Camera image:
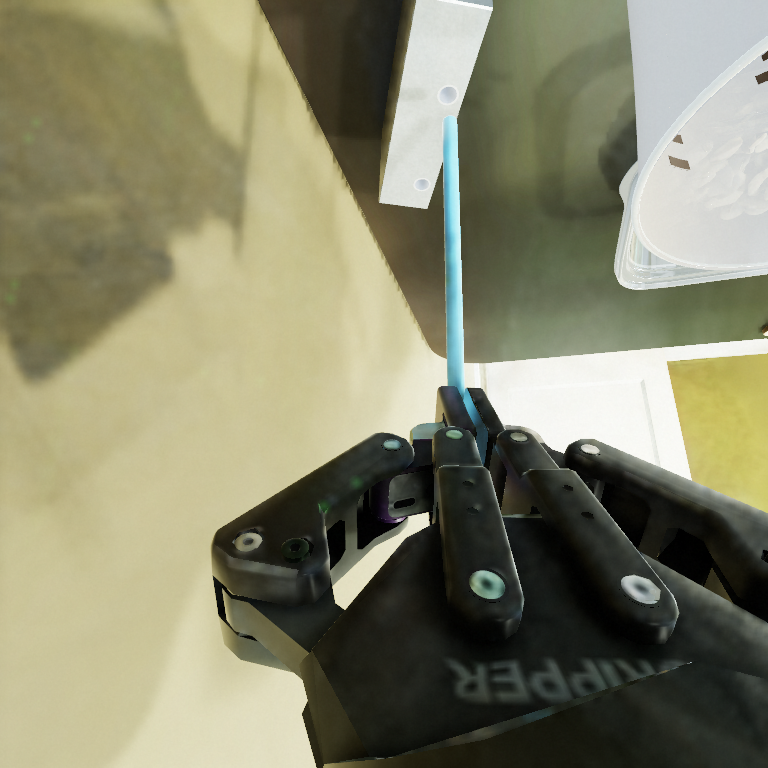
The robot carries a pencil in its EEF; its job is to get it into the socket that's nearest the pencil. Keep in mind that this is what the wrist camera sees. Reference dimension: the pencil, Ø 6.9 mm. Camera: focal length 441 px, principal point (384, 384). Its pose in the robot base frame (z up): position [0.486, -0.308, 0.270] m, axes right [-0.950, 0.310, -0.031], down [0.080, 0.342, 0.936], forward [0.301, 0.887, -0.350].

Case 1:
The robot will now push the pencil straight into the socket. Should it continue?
Not yet. Tilt the pencil's back end 6 deg towards the camera, pivoting on its leading end. Then push it straight in.

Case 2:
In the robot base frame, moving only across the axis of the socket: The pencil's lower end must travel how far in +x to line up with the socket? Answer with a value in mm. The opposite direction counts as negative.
0.4

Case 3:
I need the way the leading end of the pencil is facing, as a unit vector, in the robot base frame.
[-0.02, -0.10, -0.99]

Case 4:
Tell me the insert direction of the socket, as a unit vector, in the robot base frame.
[0.00, 0.00, -1.00]

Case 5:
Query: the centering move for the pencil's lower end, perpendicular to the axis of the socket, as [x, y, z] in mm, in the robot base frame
[0.4, -0.3, 0.0]

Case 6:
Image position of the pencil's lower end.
(449, 120)

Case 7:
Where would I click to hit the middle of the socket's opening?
(448, 95)

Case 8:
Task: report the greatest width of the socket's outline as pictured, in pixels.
18 px

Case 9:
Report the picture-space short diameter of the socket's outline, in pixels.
16 px

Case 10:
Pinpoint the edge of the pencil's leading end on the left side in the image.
(442, 121)

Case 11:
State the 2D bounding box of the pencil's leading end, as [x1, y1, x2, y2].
[442, 114, 457, 126]

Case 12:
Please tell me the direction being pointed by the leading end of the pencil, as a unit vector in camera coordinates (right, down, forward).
[0.02, -0.97, 0.25]

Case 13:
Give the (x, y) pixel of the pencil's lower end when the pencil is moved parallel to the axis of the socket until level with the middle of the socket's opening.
(448, 95)

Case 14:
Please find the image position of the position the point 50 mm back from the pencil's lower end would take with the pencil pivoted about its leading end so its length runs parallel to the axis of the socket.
(451, 203)
